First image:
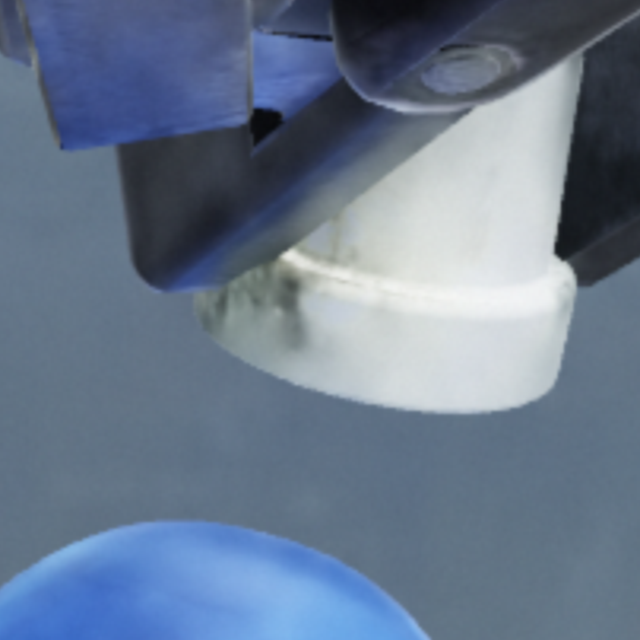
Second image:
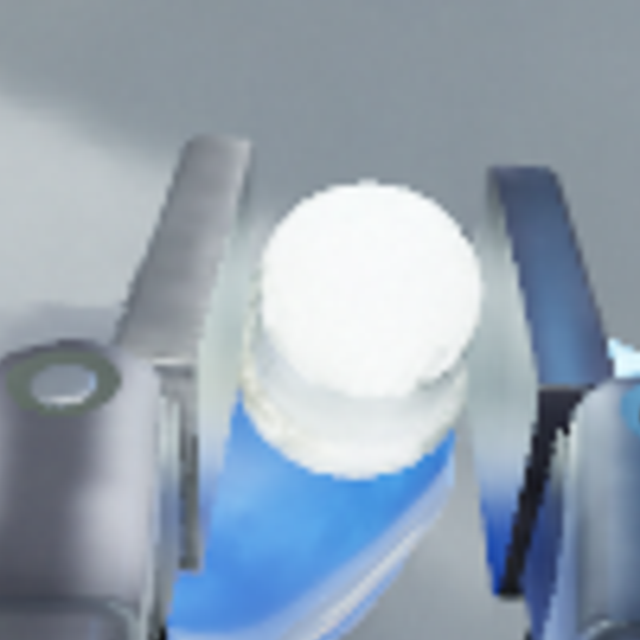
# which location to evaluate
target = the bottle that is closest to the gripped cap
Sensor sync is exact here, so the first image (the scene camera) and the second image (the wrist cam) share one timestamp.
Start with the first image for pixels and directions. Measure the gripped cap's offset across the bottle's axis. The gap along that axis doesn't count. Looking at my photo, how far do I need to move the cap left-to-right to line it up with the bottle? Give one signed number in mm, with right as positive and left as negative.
-8 mm
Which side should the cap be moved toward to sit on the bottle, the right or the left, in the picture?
left
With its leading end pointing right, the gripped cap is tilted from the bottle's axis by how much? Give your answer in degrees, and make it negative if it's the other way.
0
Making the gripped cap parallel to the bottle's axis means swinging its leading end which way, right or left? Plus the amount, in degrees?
0°
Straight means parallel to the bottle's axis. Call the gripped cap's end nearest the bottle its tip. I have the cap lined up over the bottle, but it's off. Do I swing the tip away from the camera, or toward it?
Toward the camera.
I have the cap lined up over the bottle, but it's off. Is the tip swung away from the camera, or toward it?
Away from the camera.
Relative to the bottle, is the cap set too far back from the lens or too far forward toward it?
Too far back from the lens, 9 mm.
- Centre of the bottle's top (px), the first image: (220, 550)
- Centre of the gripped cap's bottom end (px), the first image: (374, 340)
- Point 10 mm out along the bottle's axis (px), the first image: (247, 407)
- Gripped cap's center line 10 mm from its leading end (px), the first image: (402, 202)
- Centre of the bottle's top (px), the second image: (244, 417)
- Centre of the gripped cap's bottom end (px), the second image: (354, 358)
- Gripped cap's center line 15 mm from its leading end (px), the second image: (363, 319)
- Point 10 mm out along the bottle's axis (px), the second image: (245, 393)
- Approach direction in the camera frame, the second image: [-0.12, 0.29, 0.95]
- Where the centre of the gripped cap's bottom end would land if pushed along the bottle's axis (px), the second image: (342, 394)
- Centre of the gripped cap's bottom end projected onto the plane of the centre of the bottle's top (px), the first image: (337, 528)
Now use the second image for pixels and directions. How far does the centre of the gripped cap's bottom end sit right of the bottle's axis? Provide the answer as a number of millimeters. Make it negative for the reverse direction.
11
